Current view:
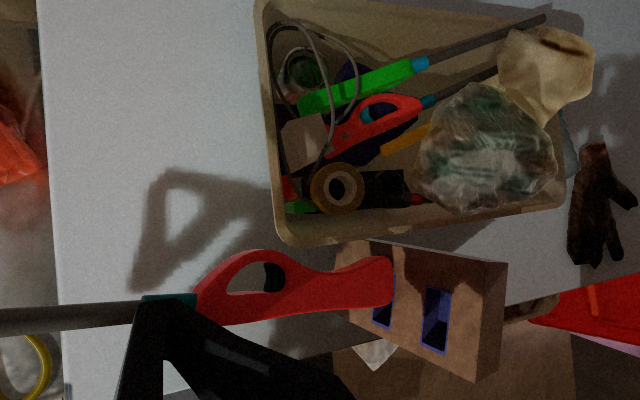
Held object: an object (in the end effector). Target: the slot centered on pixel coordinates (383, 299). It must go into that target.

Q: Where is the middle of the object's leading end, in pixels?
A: (386, 279)

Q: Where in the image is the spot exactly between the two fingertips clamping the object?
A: (156, 313)

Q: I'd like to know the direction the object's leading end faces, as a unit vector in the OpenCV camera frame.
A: [0.76, 0.14, 0.64]

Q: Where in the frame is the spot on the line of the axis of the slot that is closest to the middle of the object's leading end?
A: (383, 299)

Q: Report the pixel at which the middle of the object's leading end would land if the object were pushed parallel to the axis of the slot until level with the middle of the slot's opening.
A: (386, 279)

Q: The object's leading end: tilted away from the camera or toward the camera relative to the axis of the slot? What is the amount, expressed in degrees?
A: 0 degrees

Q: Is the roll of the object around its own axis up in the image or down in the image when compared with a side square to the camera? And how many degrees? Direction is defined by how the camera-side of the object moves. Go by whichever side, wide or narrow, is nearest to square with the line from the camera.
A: down, 6 degrees

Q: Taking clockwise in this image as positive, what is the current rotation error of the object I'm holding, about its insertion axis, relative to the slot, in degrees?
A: -10°

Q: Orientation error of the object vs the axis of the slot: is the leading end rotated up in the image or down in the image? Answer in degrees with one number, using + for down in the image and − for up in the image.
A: -1

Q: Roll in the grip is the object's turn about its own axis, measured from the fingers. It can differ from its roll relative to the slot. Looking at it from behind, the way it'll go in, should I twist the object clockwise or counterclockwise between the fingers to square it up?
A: clockwise

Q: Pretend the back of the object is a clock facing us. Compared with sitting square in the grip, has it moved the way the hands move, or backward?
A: It has moved backward, 35°.

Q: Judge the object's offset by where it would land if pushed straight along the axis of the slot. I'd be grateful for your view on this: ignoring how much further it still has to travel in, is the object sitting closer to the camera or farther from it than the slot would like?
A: closer

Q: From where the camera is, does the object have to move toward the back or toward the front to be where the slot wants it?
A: back
